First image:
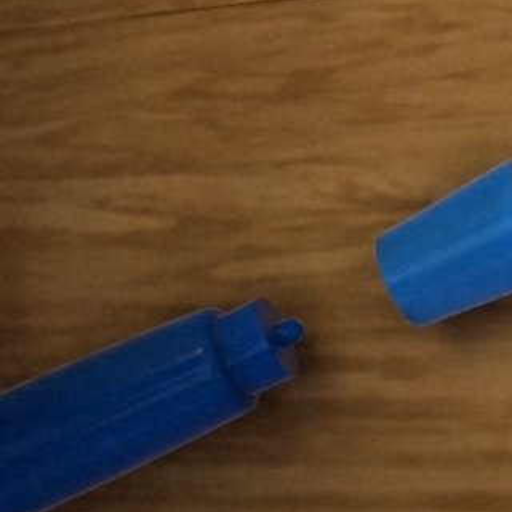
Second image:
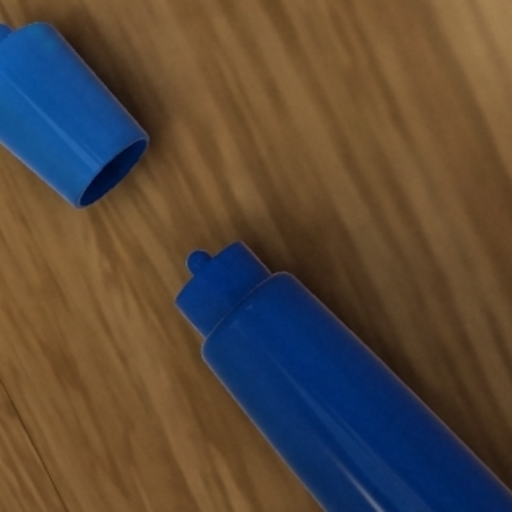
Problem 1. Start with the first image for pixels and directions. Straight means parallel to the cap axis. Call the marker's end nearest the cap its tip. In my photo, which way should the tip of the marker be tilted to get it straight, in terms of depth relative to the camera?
Toward the camera
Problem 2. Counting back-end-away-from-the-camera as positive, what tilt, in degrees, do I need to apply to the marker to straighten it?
8 degrees
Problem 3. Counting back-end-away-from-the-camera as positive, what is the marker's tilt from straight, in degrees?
-8 degrees
